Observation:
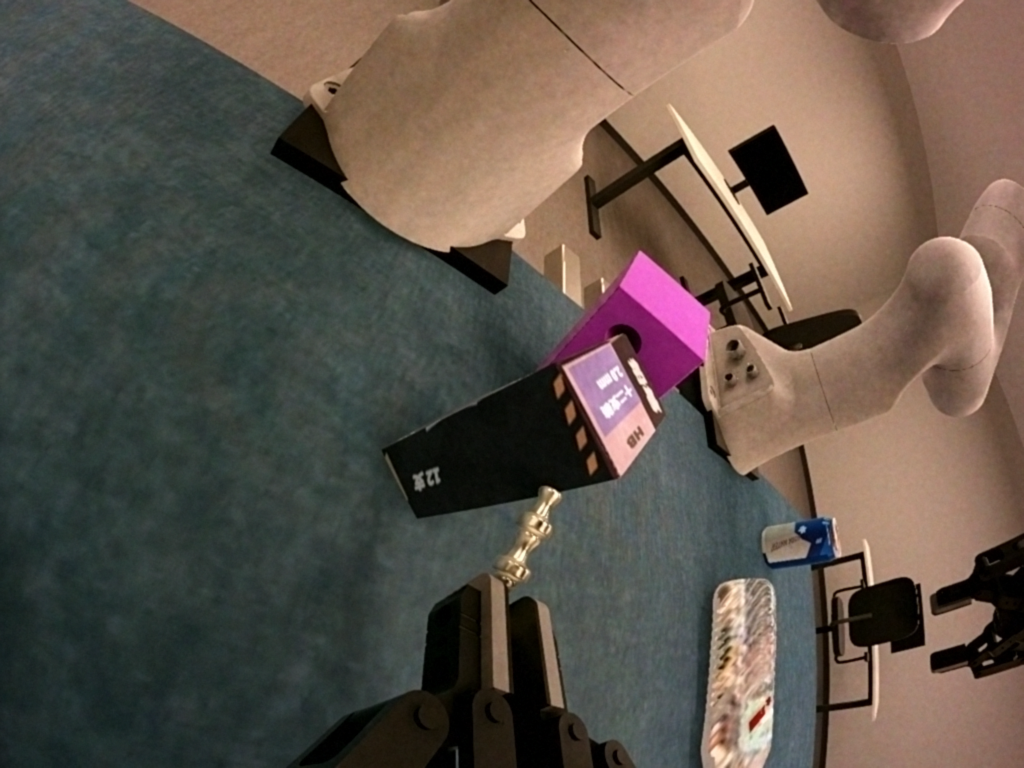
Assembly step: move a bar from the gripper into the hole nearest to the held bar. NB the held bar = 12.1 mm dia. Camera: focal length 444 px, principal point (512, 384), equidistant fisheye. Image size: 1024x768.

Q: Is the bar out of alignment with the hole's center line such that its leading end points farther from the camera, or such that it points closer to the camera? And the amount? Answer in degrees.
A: closer, 22°
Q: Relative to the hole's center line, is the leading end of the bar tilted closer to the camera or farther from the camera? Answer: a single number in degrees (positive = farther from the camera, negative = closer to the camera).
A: -22
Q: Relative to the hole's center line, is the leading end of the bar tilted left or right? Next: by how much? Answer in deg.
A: 0°
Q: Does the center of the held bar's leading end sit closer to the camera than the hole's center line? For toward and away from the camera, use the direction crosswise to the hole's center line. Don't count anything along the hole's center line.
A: no
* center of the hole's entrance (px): (622, 341)
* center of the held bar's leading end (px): (552, 489)
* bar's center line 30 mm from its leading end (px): (510, 571)
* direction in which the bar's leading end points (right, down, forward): [0.46, -0.78, 0.43]
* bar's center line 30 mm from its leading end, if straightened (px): (514, 562)
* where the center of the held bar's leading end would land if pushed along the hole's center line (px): (617, 352)
